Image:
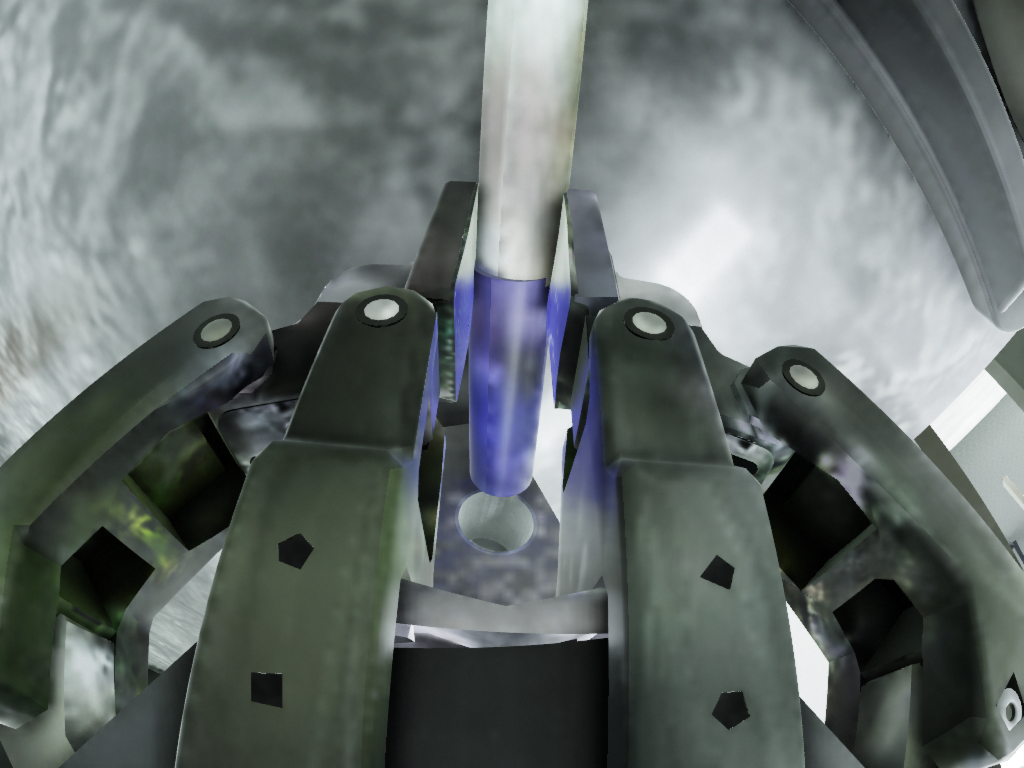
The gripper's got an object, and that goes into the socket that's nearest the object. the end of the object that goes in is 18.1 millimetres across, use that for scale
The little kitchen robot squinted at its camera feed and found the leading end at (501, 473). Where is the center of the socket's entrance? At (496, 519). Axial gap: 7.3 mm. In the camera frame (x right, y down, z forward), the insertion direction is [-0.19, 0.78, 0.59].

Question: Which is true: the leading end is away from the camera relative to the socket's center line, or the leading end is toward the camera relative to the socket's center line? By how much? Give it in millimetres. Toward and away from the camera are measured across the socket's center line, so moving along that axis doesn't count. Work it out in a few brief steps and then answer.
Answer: Leading end at (501, 473), socket at (496, 519)
Gap along the axis ≈ 7.3 mm
Pushed straight in, it lands at (496, 489)
Its miss has a component of 29.4 px away from the camera
Scale that way ≈ 2.71 px/mm
Offset = 29.4 / 2.71 = 10.8 mm
Answer: Away, 10.8 mm
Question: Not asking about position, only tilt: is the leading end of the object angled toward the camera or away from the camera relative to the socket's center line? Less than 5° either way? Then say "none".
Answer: none
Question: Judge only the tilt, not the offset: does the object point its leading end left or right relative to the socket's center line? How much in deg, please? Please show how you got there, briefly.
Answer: Leading end at (501, 473)
50 mm back along its center line: (505, 318)
If it were straight, that would be at (542, 319)
The difference has a component of 36.0 px left
At about 4.66 px/mm, that's 36.0 / 4.66 = 7.7 mm
Its rear end leans asin(7.7 / 50) = 9° that way, so its leading end points right
Answer: Right, 9°
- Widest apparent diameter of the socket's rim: 76 px
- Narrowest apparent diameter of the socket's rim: 60 px
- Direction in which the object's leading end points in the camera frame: [-0.03, 0.78, 0.62]
